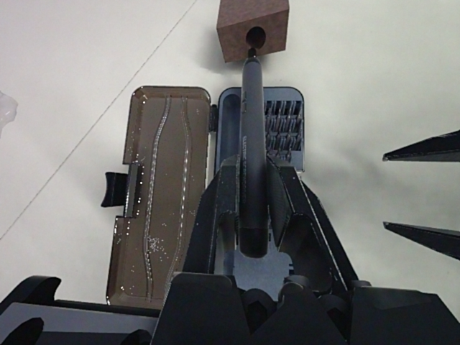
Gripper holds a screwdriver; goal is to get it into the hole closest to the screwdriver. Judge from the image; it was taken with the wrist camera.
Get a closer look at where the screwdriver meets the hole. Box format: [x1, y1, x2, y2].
[180, 0, 290, 110]
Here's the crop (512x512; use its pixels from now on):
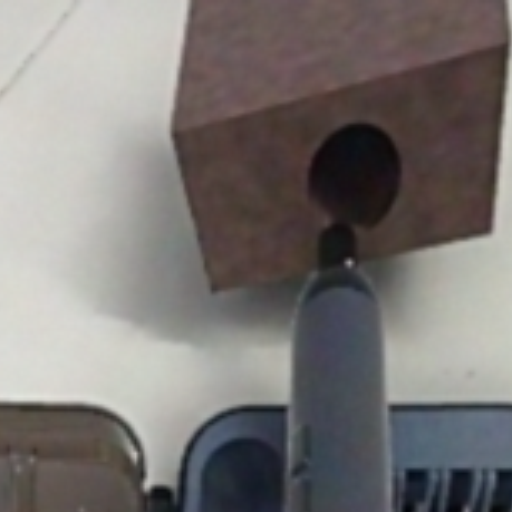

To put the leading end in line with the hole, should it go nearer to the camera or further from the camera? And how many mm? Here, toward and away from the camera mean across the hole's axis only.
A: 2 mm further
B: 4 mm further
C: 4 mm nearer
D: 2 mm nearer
C

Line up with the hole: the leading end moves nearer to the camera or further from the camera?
Nearer

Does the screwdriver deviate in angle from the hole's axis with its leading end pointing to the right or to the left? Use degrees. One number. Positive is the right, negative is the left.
-1

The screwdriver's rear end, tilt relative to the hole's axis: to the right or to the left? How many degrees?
1 degree right

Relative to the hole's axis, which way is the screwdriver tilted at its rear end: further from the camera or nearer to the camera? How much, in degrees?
0 degrees
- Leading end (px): (336, 244)
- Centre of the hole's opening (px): (353, 182)
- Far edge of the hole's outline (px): (352, 235)
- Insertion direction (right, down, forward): [0.06, -0.94, 0.34]
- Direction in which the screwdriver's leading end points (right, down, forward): [0.05, -0.94, 0.35]
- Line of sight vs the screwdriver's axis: 31 degrees
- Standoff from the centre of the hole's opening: 10 mm
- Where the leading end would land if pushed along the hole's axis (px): (337, 209)
